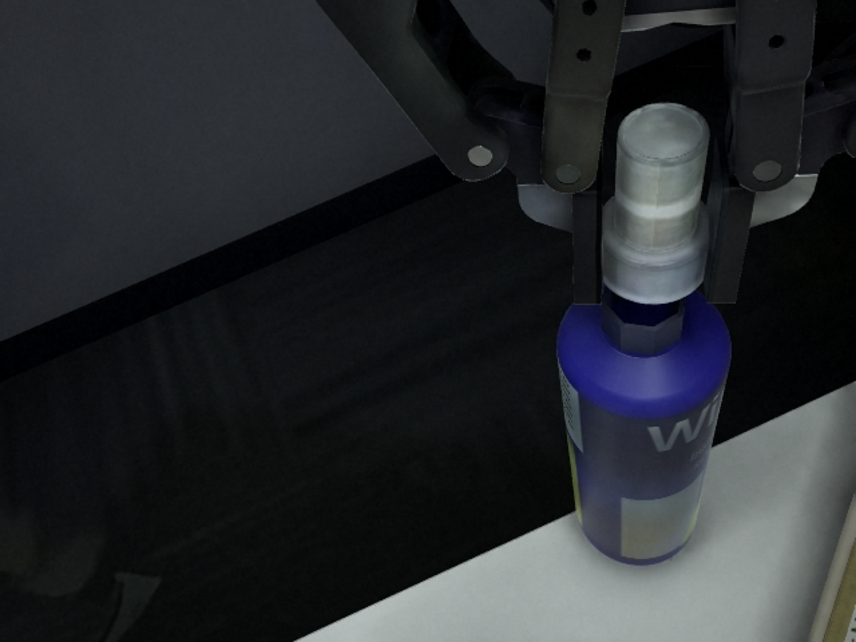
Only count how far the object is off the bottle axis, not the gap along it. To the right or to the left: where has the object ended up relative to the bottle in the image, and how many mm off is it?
To the right, 1 mm

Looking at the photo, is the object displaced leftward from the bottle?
No

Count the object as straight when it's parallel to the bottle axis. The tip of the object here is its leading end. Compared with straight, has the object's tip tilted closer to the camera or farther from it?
Farther from the camera.

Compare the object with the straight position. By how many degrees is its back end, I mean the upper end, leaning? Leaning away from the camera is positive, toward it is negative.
-2°

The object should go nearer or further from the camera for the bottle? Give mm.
Nearer, 3 mm.

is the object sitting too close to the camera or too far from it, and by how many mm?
too far from the camera, 3 mm

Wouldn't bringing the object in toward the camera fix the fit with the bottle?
Yes
